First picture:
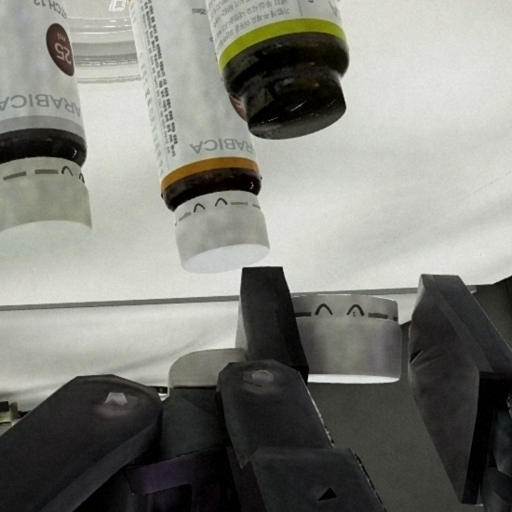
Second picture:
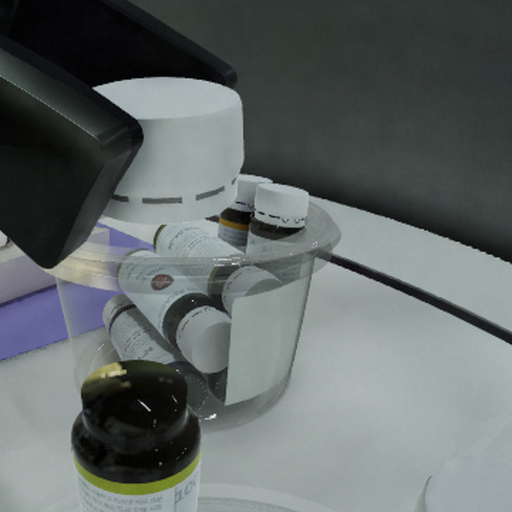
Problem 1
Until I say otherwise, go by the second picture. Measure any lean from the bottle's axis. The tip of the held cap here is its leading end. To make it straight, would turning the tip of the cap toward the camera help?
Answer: Yes

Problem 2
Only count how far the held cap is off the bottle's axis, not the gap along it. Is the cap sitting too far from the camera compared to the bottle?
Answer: No

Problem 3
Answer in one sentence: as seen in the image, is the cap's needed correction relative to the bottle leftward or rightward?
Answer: Its needed correction is leftward.

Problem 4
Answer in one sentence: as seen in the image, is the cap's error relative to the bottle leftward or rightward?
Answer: Its error is rightward.

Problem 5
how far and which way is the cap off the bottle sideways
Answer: 5.6 mm right
